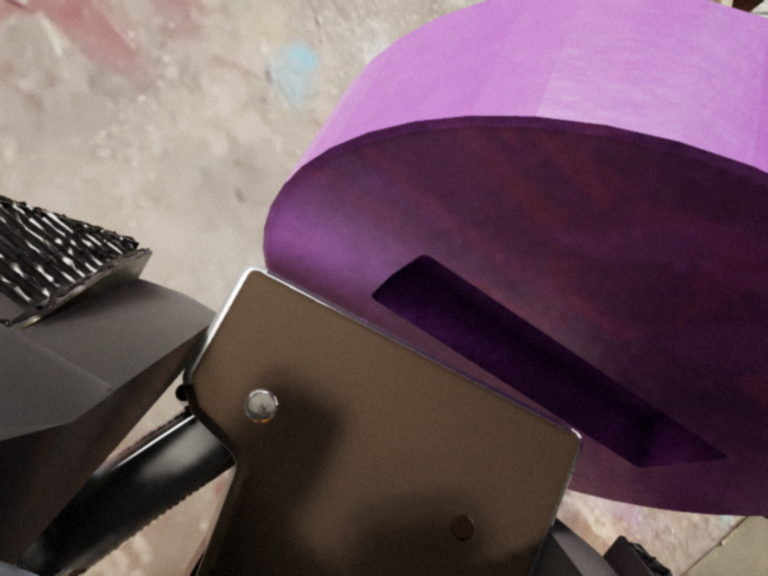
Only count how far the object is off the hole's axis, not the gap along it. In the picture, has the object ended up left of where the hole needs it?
Yes
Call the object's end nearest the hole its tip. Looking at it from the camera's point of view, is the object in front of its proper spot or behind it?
front
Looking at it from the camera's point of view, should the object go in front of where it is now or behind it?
behind
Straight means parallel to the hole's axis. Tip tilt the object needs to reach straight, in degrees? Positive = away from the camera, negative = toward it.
+9°
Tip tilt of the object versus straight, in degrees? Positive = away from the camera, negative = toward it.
-9°
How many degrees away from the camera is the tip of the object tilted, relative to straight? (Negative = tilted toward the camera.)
-9°
